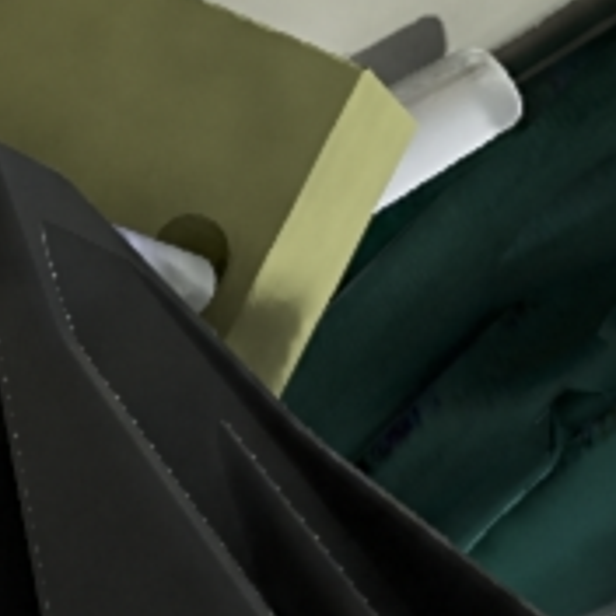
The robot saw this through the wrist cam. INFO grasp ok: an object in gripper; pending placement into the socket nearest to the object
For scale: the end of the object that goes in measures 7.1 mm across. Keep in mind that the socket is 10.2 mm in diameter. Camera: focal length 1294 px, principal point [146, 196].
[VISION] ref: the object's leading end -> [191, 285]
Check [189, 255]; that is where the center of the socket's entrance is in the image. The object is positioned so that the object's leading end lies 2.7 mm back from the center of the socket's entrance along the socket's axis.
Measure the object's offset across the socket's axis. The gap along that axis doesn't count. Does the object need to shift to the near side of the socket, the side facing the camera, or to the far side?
far

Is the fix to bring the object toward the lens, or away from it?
Away from the lens, 2.8 mm.
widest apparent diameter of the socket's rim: 86 px
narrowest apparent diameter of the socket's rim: 77 px

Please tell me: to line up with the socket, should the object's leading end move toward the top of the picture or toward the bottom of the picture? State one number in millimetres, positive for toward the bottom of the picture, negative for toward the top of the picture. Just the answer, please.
-3.2

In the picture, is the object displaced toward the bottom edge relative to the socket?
Yes
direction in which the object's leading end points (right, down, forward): [0.67, 0.26, 0.70]
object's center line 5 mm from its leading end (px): [163, 276]
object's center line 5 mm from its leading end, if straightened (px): [174, 280]

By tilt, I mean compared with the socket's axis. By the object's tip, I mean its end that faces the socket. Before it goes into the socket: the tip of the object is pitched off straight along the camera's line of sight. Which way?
Toward the lens

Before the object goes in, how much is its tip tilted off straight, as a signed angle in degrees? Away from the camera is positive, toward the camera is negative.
-19°
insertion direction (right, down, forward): [0.41, 0.19, 0.89]
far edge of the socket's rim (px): [152, 242]
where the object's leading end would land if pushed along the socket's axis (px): [200, 288]
